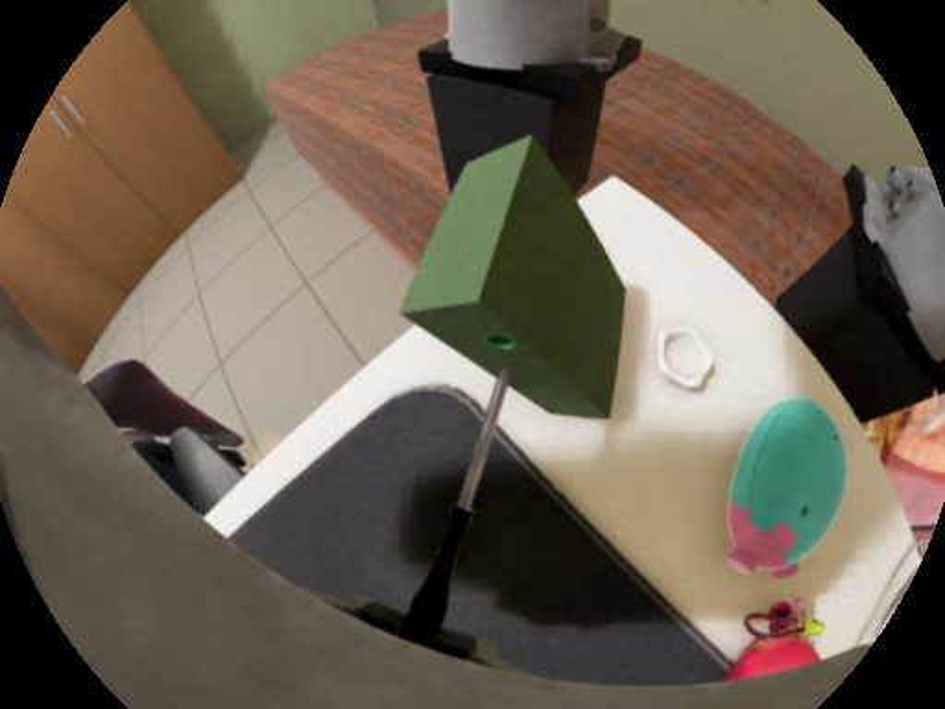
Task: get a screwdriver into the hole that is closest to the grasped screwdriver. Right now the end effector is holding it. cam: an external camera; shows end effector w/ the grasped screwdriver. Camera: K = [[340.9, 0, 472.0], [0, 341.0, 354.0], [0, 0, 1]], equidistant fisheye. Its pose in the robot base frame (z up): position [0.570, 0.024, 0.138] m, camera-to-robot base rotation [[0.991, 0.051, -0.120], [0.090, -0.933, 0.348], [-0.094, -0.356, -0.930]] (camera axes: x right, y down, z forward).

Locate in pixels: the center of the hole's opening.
(500, 342)
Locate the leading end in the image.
(507, 365)
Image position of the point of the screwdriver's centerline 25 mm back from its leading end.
(477, 463)
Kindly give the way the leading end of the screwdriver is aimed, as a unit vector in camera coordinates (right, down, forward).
[0.30, -0.91, 0.29]
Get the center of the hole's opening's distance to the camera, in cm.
8.1 cm
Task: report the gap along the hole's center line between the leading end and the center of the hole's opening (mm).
3
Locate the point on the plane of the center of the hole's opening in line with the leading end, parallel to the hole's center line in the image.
(510, 353)
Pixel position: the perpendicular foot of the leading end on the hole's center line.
(496, 354)
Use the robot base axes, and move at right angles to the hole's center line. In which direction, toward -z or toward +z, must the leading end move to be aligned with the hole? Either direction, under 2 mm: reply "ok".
+z
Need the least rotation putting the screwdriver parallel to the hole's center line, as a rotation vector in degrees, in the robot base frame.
[-1, 0, 1]
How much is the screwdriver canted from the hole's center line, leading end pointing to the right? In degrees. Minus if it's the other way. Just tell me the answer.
1
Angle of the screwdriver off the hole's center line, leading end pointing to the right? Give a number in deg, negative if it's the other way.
1
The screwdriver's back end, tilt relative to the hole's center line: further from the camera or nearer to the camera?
Further
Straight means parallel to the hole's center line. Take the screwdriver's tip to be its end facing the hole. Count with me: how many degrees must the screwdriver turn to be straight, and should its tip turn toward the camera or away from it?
2 degrees, away from the camera.
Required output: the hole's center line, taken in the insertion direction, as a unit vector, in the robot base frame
[0.19, 0.98, 0.00]
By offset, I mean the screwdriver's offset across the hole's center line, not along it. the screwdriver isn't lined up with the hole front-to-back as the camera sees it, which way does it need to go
forward, toward the camera
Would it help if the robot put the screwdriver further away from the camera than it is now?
No
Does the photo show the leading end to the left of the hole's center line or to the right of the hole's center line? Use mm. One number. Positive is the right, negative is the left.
3
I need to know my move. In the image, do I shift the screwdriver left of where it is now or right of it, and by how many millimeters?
Left of it, 3 mm
